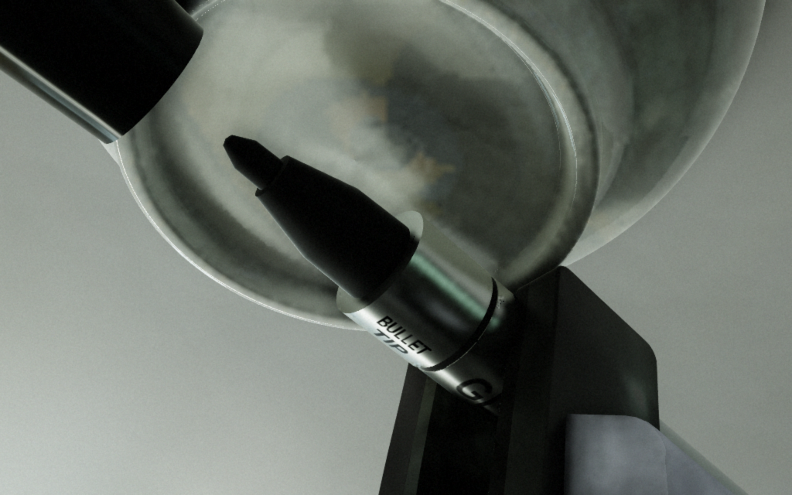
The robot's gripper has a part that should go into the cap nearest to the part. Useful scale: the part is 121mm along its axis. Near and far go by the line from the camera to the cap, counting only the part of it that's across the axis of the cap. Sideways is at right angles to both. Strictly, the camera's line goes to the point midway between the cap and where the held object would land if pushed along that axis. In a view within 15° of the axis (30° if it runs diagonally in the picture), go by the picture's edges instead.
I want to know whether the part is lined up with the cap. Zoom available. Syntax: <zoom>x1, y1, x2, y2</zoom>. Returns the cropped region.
<zoom>20, 0, 470, 450</zoom>
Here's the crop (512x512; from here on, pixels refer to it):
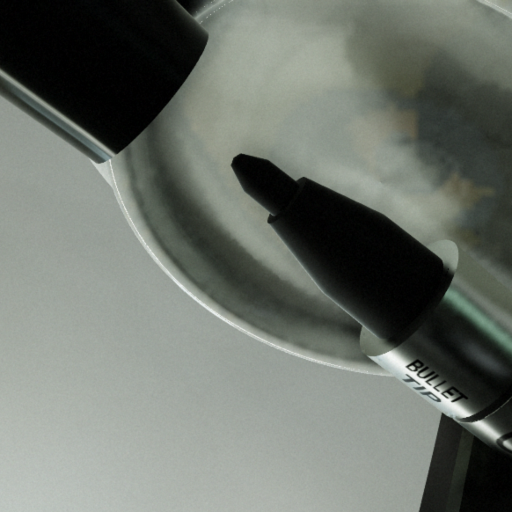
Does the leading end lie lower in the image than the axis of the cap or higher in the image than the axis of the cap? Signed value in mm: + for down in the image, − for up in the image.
-0.5
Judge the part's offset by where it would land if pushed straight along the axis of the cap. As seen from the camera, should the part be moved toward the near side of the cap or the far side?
near
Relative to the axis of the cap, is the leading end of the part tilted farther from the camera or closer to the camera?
farther
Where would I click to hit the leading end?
(233, 157)
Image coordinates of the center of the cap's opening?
(150, 95)
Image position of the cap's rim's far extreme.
(140, 87)
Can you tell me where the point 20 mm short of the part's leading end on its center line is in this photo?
(382, 276)
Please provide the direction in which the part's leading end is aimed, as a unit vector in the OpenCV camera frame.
[-0.71, -0.58, -0.39]
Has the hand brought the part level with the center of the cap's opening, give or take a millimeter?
no
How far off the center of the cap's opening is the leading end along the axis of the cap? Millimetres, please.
10.6 mm
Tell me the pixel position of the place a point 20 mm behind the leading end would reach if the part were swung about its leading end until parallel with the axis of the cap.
(373, 273)
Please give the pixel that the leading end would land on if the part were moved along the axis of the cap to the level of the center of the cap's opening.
(147, 86)
